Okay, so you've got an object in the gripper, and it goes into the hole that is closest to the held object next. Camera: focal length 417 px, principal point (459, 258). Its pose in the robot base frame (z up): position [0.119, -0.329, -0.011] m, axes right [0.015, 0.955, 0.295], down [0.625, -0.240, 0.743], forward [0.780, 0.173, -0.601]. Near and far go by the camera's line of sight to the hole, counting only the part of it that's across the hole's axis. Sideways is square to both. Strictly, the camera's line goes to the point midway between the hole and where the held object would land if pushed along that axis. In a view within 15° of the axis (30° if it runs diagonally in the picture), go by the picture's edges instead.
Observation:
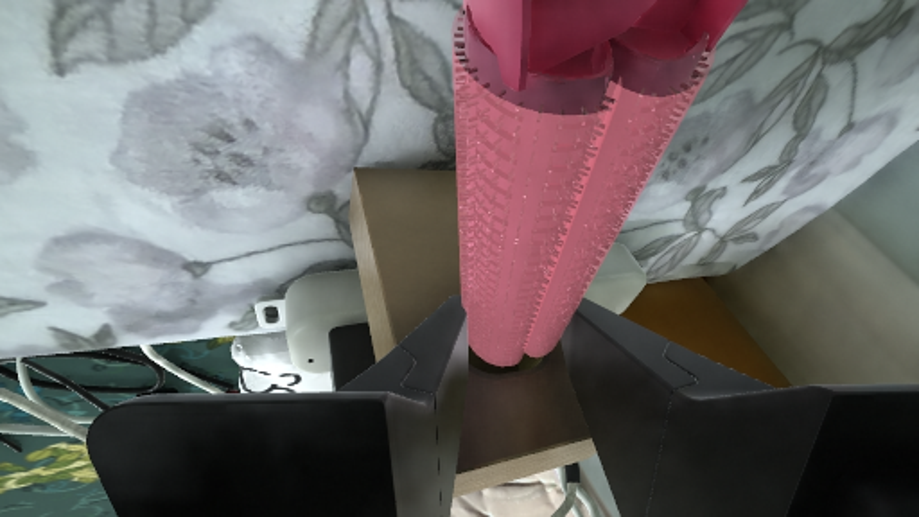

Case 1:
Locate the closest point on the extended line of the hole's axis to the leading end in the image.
(505, 319)
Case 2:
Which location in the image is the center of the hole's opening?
(497, 331)
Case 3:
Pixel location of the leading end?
(511, 321)
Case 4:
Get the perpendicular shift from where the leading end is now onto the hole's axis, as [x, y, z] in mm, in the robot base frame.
[-0.5, -1.6, -0.9]
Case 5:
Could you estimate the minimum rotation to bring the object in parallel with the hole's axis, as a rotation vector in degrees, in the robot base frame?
[-2, -8, -19]
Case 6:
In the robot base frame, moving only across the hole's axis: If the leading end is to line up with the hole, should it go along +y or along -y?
-y
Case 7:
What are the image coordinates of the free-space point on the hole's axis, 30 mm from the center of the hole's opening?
(538, 262)
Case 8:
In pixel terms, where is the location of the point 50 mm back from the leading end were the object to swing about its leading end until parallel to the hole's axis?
(600, 177)
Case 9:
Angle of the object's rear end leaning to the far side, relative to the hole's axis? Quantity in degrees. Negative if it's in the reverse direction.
-20
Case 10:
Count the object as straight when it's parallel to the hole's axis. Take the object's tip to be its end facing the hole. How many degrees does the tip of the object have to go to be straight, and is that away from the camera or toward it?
20°, toward the camera
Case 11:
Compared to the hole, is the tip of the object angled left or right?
Right.
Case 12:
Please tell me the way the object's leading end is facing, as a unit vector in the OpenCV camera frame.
[0.02, 0.50, 0.86]
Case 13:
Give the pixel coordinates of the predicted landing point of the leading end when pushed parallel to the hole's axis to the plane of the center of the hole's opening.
(503, 333)
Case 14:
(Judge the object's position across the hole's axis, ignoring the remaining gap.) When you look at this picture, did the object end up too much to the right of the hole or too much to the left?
right
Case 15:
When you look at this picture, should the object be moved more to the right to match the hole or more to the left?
left
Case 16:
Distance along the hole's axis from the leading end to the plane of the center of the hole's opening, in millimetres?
6.0 mm
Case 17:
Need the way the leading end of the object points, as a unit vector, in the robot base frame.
[0.99, 0.05, -0.14]
